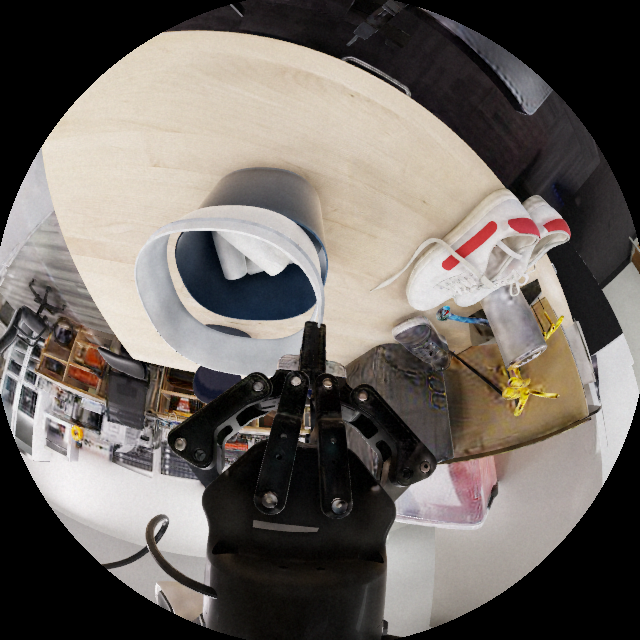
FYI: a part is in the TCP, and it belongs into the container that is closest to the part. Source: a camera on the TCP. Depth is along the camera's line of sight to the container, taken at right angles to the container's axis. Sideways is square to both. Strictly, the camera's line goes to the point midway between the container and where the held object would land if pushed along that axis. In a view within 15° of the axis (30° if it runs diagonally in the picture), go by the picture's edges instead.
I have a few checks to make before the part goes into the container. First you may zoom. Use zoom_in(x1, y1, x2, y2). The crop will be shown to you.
zoom_in(90, 80, 440, 430)
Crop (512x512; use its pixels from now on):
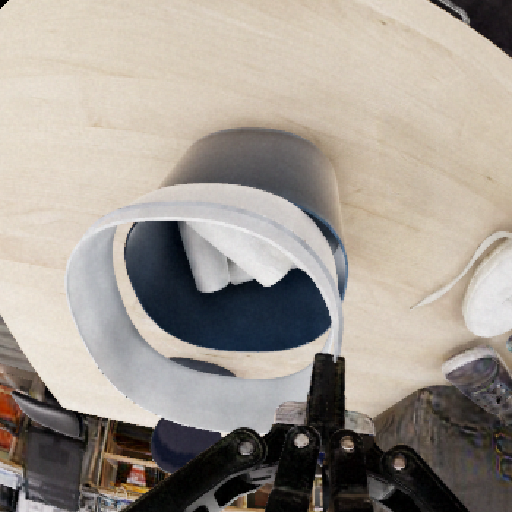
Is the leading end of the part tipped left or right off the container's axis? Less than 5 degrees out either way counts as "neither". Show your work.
Leading end at [216, 299]
30 mm back along its center line: [197, 338]
If it were straight, that would be at [206, 347]
The difference has a component of 10.0 px left
At about 2.07 px/mm, that's 10.0 / 2.07 = 4.8 mm
Its back end leans asin(4.8 / 30) = 9° that way, so its leading end points right
Answer: right
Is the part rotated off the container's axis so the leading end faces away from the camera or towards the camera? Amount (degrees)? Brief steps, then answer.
Leading end at [216, 299]
30 mm back along its center line: [197, 338]
If it were straight, that would be at [206, 347]
The difference has a component of 5.8 px towards the camera
At about 1.13 px/mm, that's 5.8 / 1.13 = 5.1 mm
Its back end leans asin(5.1 / 30) = 10° that way, so its leading end points away from the camera
Answer: away, 10 degrees
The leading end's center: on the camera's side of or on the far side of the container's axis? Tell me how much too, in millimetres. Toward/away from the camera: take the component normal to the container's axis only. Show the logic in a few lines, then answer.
Leading end at [216, 299], container at [234, 290]
Gap along the axis ≈ 18.7 mm
Pushed straight in, it lands at [222, 274]
Its miss has a component of 13.2 px towards the camera
Scale that way ≈ 1.18 px/mm
Offset = 13.2 / 1.18 = 11.2 mm
Answer: camera's side, 11.2 mm
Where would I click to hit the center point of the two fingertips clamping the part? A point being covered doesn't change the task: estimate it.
[328, 367]
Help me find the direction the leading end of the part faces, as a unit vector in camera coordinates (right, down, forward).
[0.04, -0.70, 0.71]
